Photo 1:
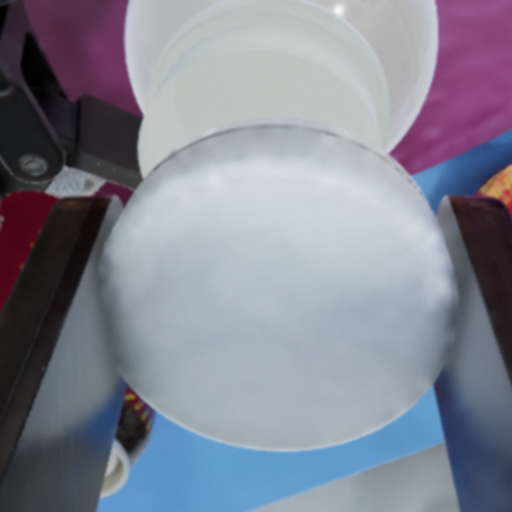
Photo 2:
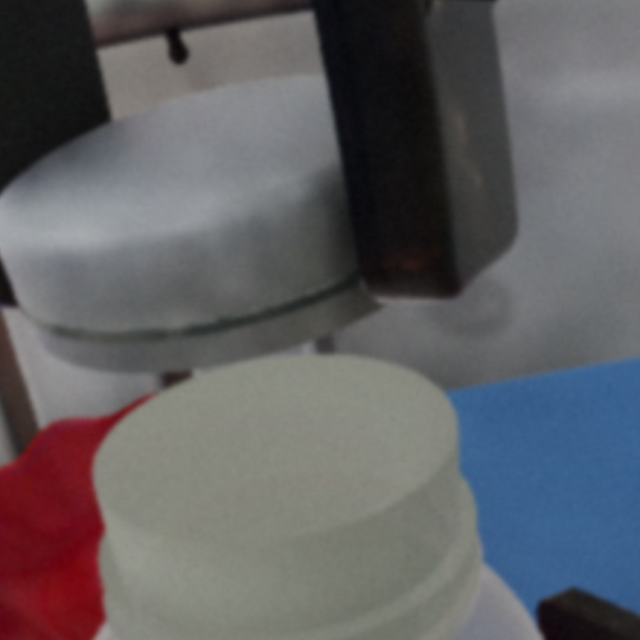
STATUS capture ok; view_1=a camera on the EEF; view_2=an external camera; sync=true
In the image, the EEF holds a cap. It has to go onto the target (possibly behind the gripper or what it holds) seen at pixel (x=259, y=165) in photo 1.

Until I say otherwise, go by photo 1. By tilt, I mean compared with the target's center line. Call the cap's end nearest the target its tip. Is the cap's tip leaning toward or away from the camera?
It's leaning away from the camera.
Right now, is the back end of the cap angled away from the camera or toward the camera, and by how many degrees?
Toward the camera, 7 degrees
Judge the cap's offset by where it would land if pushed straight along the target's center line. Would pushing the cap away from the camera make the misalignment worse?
Yes
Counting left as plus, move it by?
4.2 mm
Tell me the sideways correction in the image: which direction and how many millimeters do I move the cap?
Left, 4.2 mm
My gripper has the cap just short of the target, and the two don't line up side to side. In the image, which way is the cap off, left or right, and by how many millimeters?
Right, 4.2 mm
